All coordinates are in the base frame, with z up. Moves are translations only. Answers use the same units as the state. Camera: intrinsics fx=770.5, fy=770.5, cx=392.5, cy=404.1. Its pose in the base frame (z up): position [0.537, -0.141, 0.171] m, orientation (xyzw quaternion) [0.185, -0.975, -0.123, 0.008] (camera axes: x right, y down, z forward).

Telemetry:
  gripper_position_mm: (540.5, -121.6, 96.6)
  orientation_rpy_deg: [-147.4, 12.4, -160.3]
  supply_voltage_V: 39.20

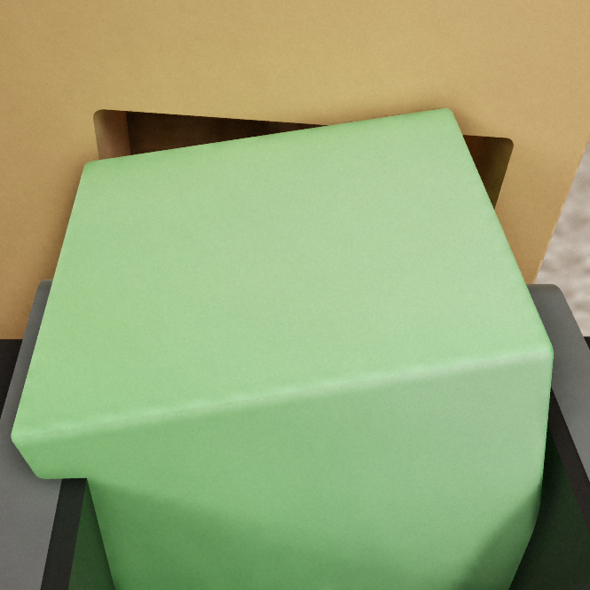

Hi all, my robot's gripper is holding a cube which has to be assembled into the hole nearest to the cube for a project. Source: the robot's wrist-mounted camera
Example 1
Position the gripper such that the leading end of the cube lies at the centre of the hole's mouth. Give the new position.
(540.5, -120.8, 93.9)
